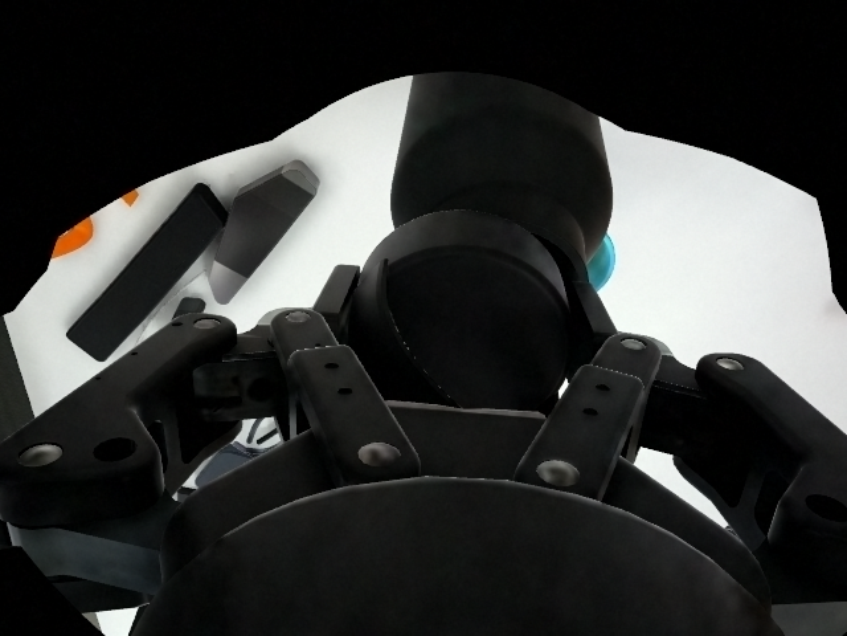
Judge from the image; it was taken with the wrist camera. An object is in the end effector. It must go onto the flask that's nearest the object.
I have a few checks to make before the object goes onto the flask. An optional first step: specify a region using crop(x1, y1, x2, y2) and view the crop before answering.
crop(240, 150, 720, 630)
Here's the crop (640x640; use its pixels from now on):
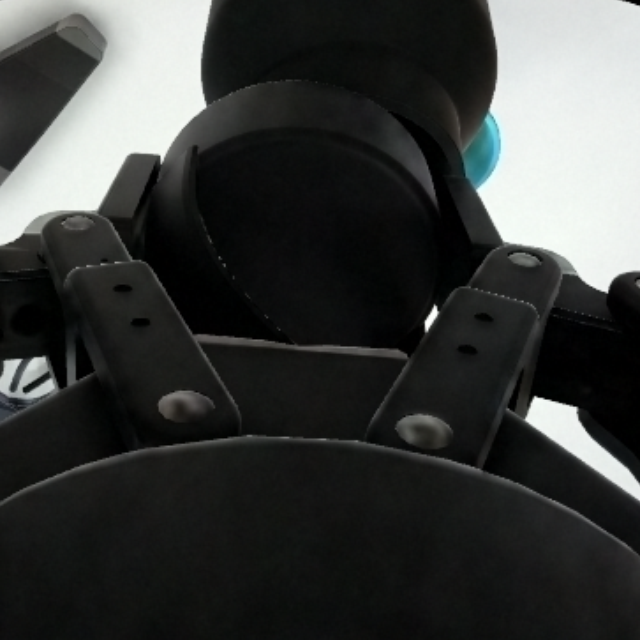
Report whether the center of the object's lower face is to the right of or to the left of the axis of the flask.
left
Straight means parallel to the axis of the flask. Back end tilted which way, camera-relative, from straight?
Toward the camera.
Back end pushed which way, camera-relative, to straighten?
Away from the camera.
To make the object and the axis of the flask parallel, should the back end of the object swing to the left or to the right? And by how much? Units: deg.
left, 2.0 degrees
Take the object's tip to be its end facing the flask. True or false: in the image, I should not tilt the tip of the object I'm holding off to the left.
True
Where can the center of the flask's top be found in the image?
(346, 188)
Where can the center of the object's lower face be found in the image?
(293, 208)
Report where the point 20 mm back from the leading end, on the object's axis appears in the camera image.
(292, 260)
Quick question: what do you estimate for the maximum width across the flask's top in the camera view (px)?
236 px
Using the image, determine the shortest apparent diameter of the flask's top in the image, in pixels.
172 px
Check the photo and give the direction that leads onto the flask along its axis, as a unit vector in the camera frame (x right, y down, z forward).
[0.09, -0.71, 0.69]
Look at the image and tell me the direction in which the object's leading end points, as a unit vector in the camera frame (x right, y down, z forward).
[0.06, -0.53, 0.84]
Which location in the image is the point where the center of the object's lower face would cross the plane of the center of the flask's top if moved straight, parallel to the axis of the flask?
(294, 183)
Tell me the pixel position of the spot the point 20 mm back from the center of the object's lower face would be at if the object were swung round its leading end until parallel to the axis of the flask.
(288, 277)
